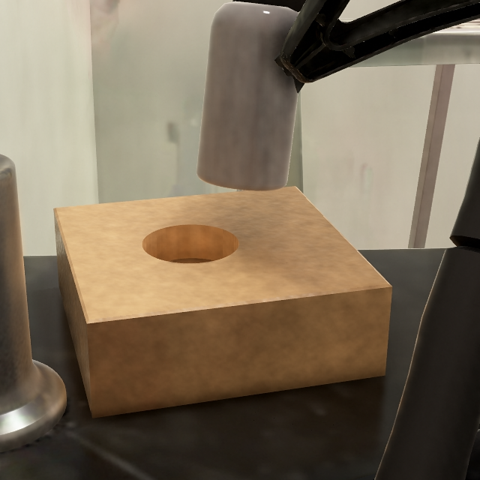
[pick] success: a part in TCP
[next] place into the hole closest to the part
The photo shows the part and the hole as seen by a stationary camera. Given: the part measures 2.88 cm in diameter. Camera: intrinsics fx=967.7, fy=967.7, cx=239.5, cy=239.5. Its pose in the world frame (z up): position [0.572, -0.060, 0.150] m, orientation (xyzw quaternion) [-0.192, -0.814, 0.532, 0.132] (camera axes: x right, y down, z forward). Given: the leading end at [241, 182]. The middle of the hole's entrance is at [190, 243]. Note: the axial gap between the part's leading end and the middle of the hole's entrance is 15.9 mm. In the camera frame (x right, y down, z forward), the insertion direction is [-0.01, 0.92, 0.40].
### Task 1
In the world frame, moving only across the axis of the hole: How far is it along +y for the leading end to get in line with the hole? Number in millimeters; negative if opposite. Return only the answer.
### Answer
3.6
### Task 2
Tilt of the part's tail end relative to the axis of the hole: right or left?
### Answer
Right
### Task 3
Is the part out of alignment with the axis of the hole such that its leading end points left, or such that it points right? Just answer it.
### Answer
Left
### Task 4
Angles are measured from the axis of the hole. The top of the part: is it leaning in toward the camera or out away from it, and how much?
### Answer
Out away from the camera, 9 degrees
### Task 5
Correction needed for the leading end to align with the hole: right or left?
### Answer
Left
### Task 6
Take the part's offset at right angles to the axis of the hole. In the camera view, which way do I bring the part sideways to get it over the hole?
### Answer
To the left
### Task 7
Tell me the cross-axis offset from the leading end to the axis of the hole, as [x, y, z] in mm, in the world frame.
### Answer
[19.2, 3.6, 0.0]
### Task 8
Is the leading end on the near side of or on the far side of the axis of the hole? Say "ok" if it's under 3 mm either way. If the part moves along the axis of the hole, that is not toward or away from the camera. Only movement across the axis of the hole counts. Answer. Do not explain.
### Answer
Far side
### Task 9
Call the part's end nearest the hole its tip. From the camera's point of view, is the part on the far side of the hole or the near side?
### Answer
The far side
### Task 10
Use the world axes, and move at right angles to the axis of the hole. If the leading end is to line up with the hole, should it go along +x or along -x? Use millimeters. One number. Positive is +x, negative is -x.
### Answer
19.2
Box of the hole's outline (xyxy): [141, 224, 238, 263]
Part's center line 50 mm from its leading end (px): [259, 20]
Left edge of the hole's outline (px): [142, 243]
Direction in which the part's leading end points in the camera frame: [-0.11, 0.96, 0.25]
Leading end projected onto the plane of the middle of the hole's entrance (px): [240, 228]
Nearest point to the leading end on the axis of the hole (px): [190, 195]
